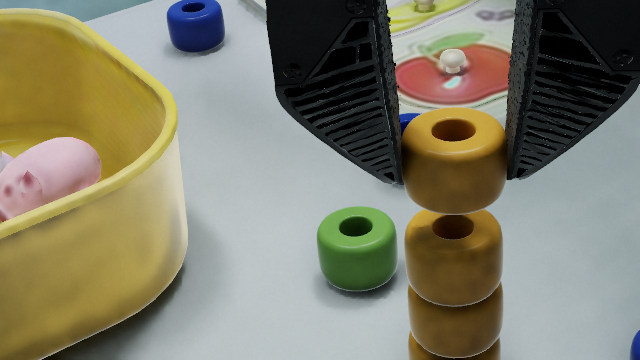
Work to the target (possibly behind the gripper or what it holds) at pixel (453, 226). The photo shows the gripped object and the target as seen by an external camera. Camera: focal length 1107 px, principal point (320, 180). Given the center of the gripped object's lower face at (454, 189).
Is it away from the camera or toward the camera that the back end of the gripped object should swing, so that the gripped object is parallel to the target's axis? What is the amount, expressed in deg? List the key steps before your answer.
Bottom at (454, 189)
10 mm back along its center line: (454, 158)
If it were straight, that would be at (453, 158)
The difference has a component of 0.2 px away from the camera
At about 2.03 px/mm, that's 0.2 / 2.03 = 0.1 mm
Its back end leans asin(0.1 / 10) = 1° that way, so its bottom points toward the camera
=> toward, 1°
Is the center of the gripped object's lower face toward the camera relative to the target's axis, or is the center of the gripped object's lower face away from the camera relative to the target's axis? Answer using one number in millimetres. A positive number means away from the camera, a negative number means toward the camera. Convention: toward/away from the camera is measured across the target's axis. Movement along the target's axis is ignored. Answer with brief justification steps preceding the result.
Bottom at (454, 189), target at (453, 226)
Gap along the axis ≈ 14.1 mm
Pushed straight on, it lands at (455, 231)
Its miss has a component of 5.3 px toward the camera
Scale that way ≈ 2.12 px/mm
Offset = 5.3 / 2.12 = 2.5 mm
=> -2.5
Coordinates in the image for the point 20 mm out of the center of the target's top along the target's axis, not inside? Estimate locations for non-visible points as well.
(451, 166)
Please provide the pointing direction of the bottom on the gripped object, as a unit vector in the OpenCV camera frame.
[0.08, 0.83, 0.55]
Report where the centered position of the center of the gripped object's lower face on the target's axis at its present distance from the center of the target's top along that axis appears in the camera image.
(451, 184)
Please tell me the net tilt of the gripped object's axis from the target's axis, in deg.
1°
